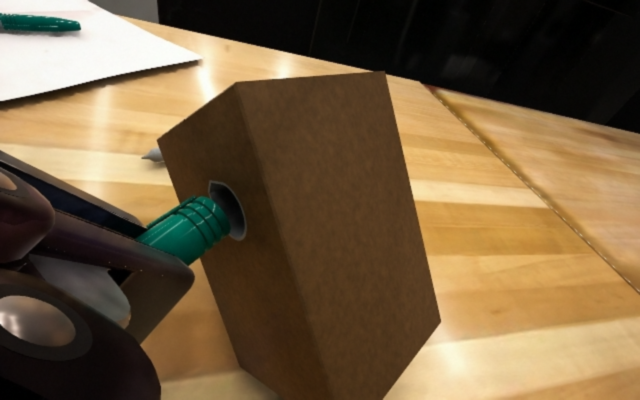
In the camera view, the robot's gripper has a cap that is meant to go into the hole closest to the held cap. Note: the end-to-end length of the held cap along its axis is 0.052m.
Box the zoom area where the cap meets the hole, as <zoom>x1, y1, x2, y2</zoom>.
<zoom>100, 120, 260, 280</zoom>
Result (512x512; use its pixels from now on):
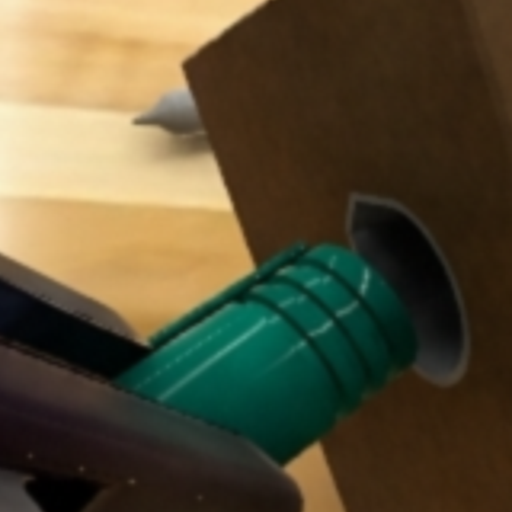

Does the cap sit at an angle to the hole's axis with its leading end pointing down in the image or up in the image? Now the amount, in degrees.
Up, 15°

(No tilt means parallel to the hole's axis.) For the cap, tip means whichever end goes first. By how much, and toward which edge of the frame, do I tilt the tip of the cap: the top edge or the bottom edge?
15° toward the bottom edge
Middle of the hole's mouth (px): (404, 284)
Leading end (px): (362, 298)
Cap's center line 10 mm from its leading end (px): (257, 375)
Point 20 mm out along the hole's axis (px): (150, 379)
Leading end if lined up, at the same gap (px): (362, 300)
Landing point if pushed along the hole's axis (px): (404, 282)
